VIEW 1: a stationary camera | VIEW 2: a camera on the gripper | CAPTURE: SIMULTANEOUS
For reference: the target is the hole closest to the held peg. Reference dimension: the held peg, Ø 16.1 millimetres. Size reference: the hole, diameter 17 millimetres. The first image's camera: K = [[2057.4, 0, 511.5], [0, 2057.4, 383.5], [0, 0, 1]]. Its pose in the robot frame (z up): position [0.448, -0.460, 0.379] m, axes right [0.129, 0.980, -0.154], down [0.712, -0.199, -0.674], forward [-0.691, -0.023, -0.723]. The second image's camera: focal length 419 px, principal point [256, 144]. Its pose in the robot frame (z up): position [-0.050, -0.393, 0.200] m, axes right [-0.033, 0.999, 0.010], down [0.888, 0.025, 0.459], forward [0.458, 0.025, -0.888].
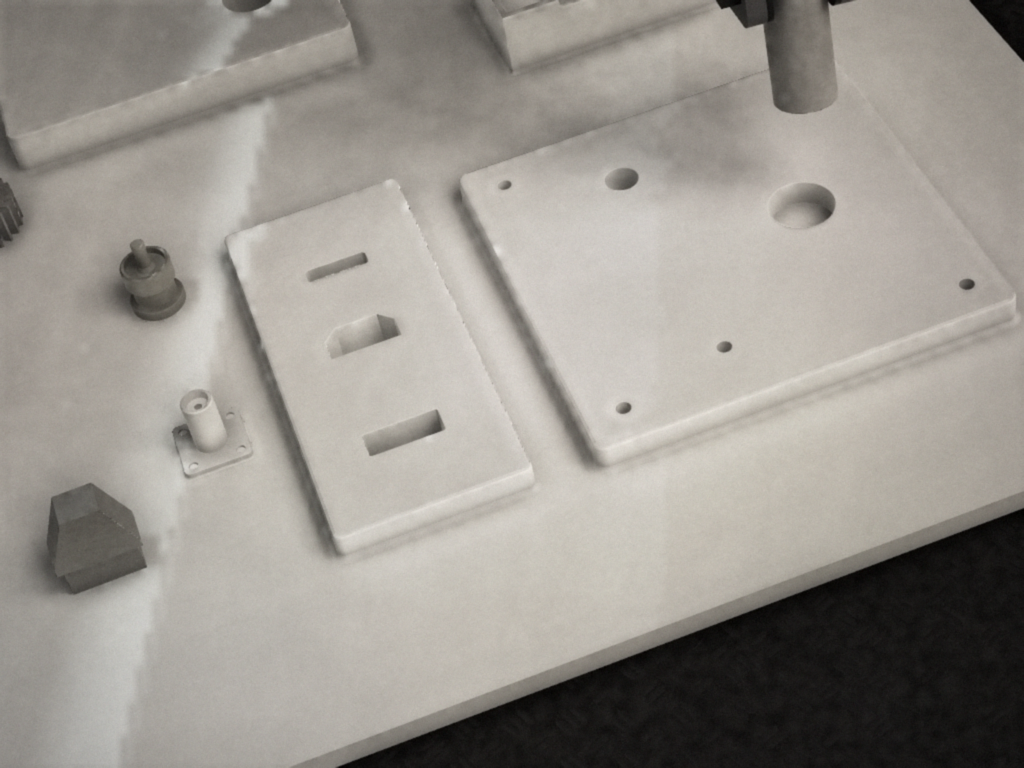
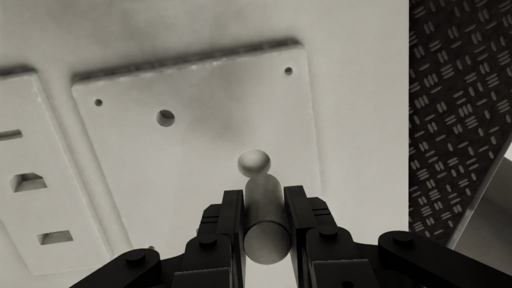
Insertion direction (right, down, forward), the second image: [-0.01, -0.46, 0.89]
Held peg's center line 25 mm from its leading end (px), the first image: [794, 7]
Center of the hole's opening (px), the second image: [253, 163]
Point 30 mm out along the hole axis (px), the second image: [254, 197]
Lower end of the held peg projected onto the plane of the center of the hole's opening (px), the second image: [261, 156]
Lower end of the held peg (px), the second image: [263, 190]
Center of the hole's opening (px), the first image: [801, 204]
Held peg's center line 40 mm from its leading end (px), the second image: [266, 230]
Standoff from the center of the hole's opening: 30.6 mm
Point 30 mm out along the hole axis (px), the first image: [795, 115]

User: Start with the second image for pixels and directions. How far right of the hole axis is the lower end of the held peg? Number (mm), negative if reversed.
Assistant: 4.1

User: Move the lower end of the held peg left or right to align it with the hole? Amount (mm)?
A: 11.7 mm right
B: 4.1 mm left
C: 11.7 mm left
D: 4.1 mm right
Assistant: B
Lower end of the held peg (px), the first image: [806, 99]
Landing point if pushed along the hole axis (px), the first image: [811, 190]

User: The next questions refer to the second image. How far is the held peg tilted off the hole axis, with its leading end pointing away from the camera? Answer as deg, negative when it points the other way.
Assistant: 13

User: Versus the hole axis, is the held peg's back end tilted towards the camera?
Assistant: Yes
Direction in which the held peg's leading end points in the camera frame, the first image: [0.19, 0.82, 0.55]

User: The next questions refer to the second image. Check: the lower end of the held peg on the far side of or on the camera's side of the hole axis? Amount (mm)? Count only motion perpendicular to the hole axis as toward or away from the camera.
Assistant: Camera's side, 4.2 mm

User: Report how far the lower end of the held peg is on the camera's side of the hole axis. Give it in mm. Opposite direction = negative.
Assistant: 4.2

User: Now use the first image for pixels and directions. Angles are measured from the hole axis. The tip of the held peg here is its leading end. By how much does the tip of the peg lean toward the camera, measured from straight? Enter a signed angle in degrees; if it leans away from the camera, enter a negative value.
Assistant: 13°
